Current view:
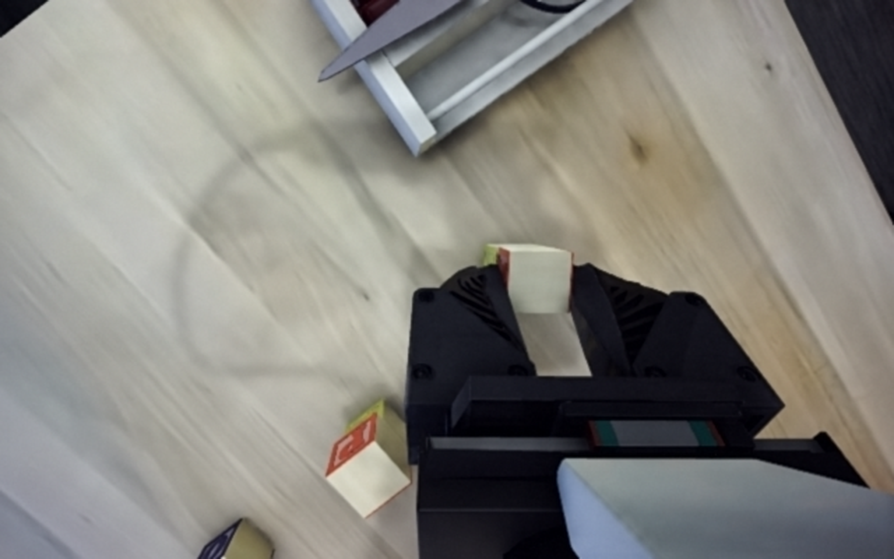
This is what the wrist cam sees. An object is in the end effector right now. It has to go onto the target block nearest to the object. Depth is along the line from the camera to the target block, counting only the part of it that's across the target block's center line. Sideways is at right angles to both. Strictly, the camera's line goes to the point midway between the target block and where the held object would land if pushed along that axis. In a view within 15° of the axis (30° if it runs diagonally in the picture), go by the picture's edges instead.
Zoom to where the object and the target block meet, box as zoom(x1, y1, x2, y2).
zoom(440, 180, 580, 320)
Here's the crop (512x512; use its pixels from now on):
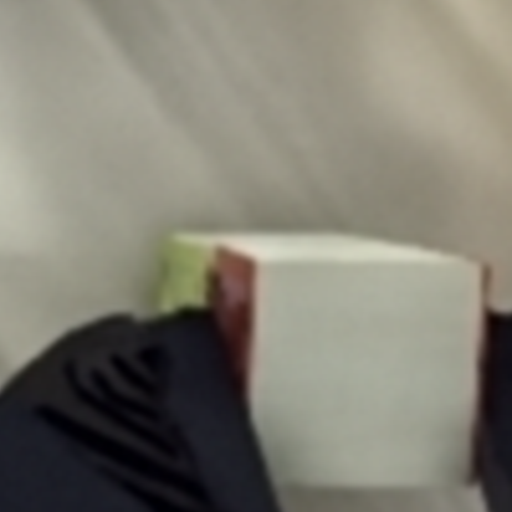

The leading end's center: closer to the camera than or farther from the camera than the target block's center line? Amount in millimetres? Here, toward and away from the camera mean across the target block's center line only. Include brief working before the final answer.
Leading end at (313, 345), target block at (301, 343)
Gap along the axis ≈ 3.8 mm
Pushed straight on, it lands at (305, 341)
Its miss has a component of 2.5 px farther from the camera
Scale that way ≈ 6.46 px/mm
Offset = 2.5 / 6.46 = 0.4 mm
Answer: 0.4 mm farther

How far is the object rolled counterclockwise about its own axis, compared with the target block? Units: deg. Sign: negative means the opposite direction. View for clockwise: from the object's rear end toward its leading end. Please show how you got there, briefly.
Across its leading end, its midline runs from (308, 443) to (318, 245)
Matched to the target block, that would run from (310, 443) to (316, 245)
So it's rolled about 1° clockwise
Answer: -1

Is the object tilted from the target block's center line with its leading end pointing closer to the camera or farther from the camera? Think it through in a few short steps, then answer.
Leading end at (313, 345)
20 mm back along its center line: (347, 365)
If it were straight, that would be at (361, 365)
The difference has a component of 13.3 px closer to the camera
At about 7.19 px/mm, that's 13.3 / 7.19 = 1.8 mm
Its rear end leans asin(1.8 / 20) = 5° that way, so its leading end points farther from the camera
Answer: farther

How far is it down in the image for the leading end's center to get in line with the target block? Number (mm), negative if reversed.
0.5
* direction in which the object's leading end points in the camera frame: [-0.03, -0.14, 0.99]
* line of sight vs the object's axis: 15°
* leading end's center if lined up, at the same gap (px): (309, 347)
